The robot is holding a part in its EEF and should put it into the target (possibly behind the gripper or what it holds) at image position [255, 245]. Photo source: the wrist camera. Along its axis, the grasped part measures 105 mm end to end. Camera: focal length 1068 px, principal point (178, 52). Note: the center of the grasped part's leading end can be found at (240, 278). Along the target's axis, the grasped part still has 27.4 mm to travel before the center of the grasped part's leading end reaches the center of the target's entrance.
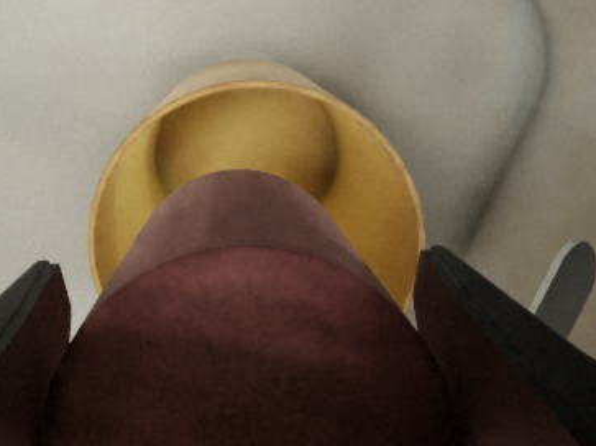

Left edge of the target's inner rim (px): (94, 257)
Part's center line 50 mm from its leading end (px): (242, 337)
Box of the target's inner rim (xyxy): [94, 89, 416, 393]
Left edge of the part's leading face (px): (131, 286)
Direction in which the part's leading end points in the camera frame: [0.05, 0.03, 1.00]
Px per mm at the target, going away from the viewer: 4.2
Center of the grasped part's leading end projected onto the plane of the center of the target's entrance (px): (237, 230)
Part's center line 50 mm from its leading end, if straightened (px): (247, 405)
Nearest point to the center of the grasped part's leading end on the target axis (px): (260, 295)
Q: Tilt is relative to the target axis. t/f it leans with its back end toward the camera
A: true
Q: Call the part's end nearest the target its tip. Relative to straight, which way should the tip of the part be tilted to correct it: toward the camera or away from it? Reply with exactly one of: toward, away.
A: toward
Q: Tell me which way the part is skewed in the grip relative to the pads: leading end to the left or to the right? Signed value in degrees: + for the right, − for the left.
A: 0.0
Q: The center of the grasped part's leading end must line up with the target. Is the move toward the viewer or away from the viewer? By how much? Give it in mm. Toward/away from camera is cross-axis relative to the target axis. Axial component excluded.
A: Away, 3.8 mm
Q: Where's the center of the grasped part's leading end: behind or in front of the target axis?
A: In front
